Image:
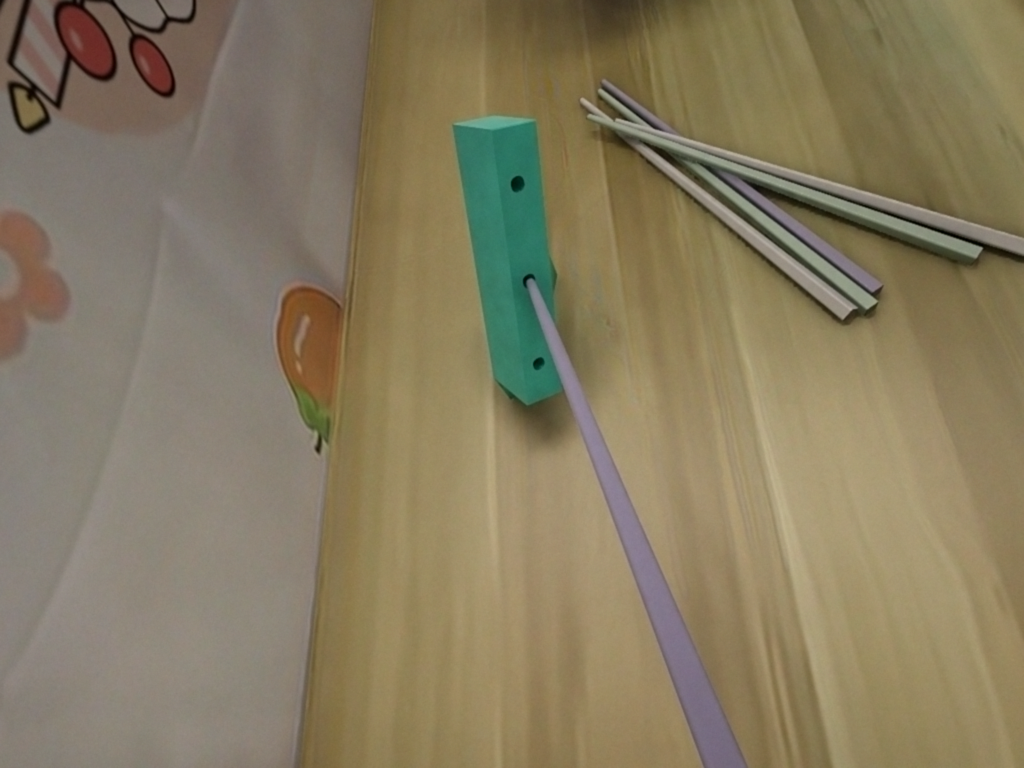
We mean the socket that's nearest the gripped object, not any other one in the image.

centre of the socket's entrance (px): (529, 281)
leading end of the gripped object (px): (530, 282)
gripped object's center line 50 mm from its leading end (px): (552, 338)
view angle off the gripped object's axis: 26.8°
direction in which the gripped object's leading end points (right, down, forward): [-0.14, -0.56, 0.82]
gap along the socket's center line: 2 mm
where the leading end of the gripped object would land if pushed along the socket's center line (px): (528, 281)
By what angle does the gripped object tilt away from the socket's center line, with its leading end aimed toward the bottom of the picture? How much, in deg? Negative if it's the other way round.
-17.2
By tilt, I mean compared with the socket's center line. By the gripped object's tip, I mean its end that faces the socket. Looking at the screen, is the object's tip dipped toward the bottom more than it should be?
No
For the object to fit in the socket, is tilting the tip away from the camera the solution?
No
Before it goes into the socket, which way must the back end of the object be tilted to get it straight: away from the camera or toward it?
The back end must be tilted 14.2° away from the camera.
